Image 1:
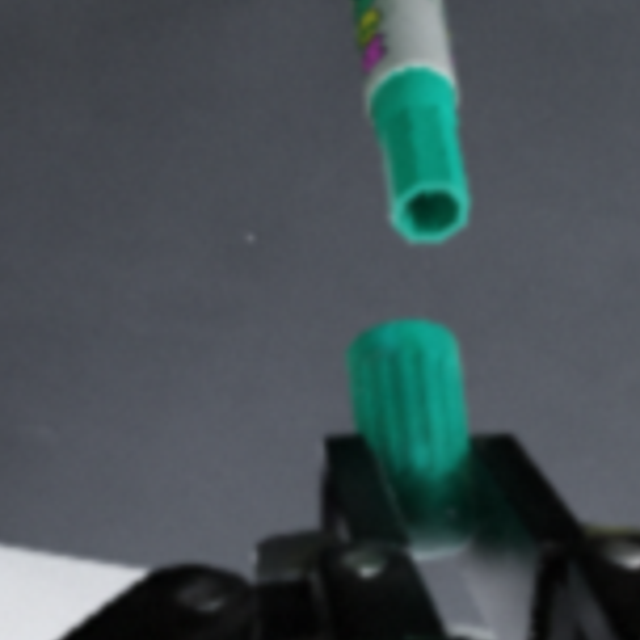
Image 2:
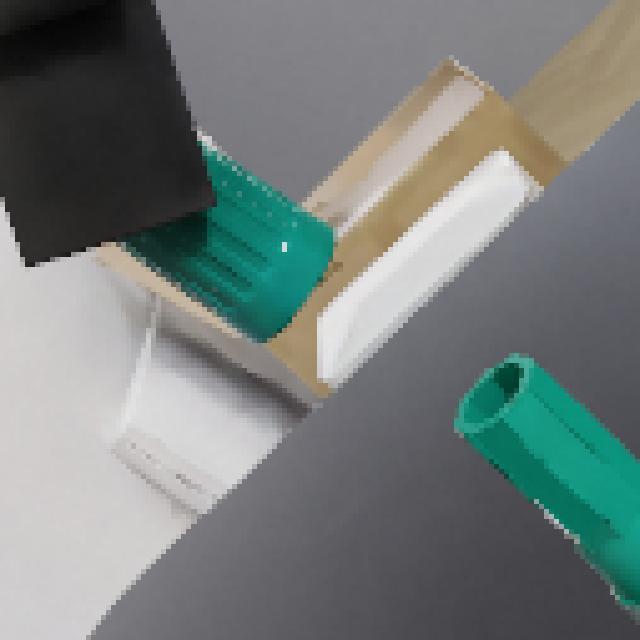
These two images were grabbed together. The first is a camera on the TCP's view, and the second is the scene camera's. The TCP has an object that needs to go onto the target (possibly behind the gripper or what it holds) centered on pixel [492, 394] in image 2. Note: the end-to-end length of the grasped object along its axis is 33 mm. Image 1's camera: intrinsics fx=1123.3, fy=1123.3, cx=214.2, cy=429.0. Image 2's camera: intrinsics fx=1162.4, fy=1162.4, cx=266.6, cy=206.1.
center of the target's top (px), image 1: (430, 213)
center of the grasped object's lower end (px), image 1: (400, 351)
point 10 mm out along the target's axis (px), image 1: (437, 253)
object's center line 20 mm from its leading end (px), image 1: (415, 463)
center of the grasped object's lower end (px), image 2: (294, 284)
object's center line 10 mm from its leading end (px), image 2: (228, 239)
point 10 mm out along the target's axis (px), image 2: (435, 340)
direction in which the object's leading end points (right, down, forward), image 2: [0.80, 0.56, 0.22]
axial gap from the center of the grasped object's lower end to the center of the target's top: 26 mm
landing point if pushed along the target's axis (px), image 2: (441, 421)
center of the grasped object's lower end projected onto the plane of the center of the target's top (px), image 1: (386, 241)
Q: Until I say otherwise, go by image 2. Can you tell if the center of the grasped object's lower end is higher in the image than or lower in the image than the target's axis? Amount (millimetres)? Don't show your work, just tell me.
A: 7 mm lower
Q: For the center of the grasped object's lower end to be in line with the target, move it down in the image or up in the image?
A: up
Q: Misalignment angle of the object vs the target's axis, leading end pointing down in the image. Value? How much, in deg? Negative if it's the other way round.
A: -8.2
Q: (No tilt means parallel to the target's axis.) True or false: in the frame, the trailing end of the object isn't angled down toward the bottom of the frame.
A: False
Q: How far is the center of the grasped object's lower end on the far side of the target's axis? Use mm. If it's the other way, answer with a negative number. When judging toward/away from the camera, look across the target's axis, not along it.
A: 6
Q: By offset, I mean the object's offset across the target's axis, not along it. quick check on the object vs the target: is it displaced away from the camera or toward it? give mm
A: away from the camera, 6 mm
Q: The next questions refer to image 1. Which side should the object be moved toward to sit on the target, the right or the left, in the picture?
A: right
